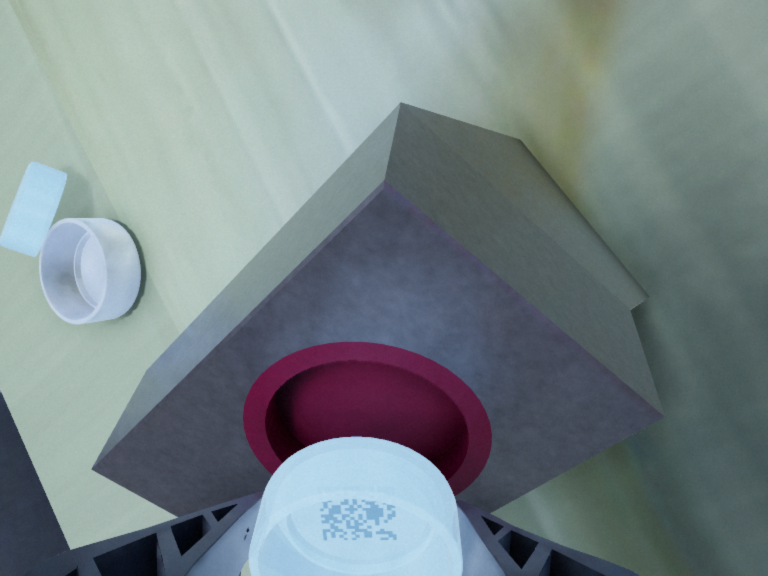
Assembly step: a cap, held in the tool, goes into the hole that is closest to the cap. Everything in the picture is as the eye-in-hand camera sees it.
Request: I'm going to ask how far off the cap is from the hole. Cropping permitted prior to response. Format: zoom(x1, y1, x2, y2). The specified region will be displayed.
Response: zoom(180, 236, 520, 576)
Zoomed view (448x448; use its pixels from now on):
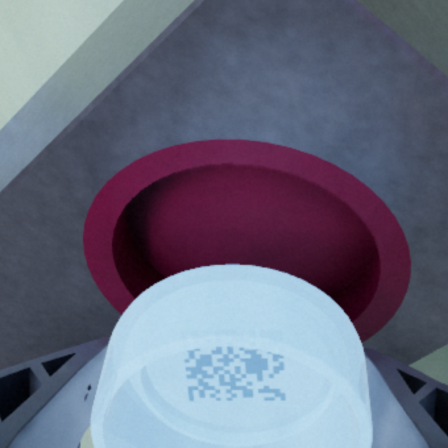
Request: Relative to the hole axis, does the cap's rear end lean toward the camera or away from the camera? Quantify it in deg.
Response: Toward, 7°
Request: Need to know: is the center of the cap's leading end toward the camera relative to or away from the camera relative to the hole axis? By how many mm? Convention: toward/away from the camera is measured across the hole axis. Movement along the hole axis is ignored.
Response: Away, 5 mm
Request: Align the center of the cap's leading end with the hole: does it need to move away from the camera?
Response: No
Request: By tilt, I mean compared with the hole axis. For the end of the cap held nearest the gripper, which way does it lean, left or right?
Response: right
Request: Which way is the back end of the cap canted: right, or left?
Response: It's canted right.
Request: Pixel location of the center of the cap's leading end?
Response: (237, 356)
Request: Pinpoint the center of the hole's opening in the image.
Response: (244, 264)
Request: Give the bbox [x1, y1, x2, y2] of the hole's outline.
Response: [112, 164, 380, 349]
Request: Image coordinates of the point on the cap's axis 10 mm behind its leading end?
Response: (232, 421)
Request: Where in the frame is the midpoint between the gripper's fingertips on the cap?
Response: (237, 359)
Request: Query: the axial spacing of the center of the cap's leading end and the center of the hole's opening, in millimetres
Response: 11 mm
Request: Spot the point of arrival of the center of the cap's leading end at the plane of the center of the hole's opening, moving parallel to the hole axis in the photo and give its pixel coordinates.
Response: (247, 288)
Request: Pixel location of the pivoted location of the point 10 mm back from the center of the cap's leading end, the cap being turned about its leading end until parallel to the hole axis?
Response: (226, 427)
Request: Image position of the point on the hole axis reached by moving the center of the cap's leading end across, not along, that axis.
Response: (234, 332)
